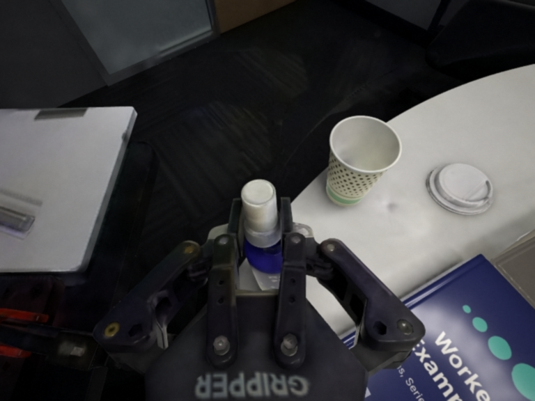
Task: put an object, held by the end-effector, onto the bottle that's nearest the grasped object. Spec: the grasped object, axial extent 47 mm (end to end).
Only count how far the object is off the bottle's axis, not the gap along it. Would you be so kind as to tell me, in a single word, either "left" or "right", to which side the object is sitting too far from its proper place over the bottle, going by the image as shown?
left
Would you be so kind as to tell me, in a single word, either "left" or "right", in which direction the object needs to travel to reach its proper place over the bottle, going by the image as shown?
right
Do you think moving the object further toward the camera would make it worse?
Yes
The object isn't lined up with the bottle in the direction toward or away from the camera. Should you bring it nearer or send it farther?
Farther
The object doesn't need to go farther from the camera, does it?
Yes, it does.
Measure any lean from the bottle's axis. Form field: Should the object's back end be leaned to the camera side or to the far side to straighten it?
The back end should be leaned 8° to the camera side.
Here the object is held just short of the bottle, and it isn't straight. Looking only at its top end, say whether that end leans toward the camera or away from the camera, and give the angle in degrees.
Away from the camera, 8°
